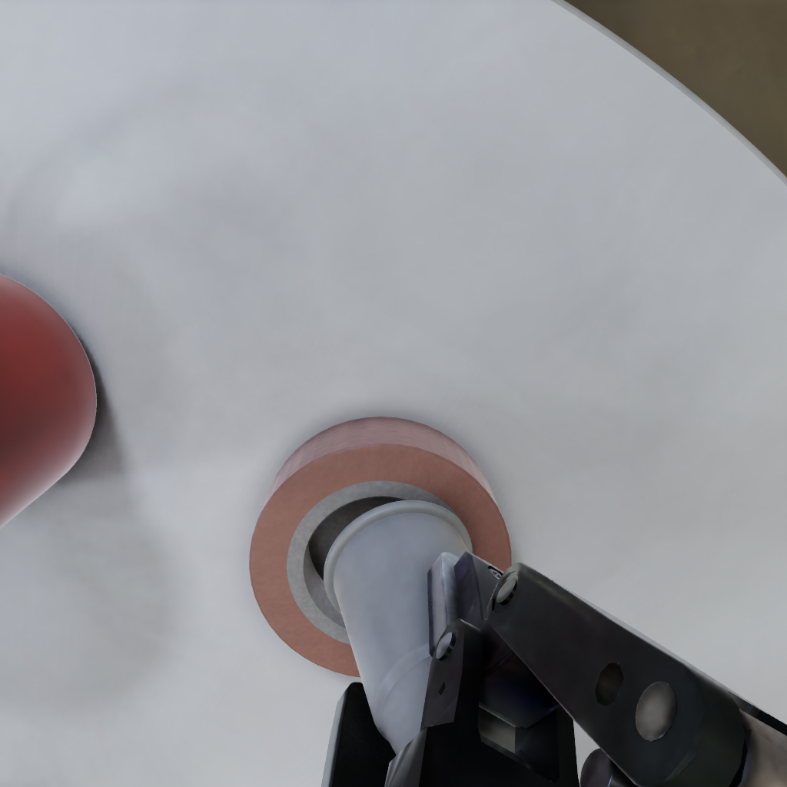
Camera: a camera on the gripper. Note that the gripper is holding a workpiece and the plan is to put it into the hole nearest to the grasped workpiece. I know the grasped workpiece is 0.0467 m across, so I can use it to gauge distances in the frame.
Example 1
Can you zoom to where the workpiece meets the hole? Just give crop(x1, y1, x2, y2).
crop(210, 410, 560, 760)
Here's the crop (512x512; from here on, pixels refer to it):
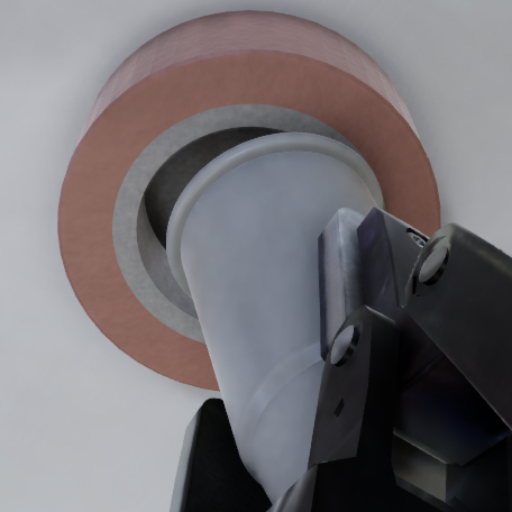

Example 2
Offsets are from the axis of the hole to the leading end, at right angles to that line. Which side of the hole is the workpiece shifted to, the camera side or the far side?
The camera side, 6.1 mm.

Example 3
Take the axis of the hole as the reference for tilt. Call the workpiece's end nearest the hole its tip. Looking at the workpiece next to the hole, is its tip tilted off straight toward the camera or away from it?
Its tip is tilted off toward the camera.

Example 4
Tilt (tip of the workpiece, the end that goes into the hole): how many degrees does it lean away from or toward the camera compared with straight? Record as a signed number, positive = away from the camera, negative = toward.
-10°

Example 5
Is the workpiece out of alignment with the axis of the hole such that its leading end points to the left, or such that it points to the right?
Left

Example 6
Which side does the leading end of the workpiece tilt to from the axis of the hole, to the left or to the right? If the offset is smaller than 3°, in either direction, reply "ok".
Left

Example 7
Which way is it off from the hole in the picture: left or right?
Right

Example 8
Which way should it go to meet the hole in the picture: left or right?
Left
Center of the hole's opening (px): [250, 231]
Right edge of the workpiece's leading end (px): [377, 201]
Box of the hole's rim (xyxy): [137, 127, 363, 329]
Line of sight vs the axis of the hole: 30°
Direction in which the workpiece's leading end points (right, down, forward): [-0.25, -0.40, 0.88]
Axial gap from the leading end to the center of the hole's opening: 0.0070 m
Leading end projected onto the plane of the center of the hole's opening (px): [273, 205]
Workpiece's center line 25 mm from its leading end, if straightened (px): [278, 290]
